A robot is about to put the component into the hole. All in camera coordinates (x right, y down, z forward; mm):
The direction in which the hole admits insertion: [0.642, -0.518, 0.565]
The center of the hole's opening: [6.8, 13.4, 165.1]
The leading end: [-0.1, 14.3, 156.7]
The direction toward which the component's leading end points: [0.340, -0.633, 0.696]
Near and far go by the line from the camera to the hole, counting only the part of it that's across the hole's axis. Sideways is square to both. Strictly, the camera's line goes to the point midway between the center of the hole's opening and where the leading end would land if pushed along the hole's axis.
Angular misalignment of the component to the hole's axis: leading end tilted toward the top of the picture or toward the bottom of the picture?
up
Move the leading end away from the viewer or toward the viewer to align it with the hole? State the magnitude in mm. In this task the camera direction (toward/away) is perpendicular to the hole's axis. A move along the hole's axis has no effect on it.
4 mm away
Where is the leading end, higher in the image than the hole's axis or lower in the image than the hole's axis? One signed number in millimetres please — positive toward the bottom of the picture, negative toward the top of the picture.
-3
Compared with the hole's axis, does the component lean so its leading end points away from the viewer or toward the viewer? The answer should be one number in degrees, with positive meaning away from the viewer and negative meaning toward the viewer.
10
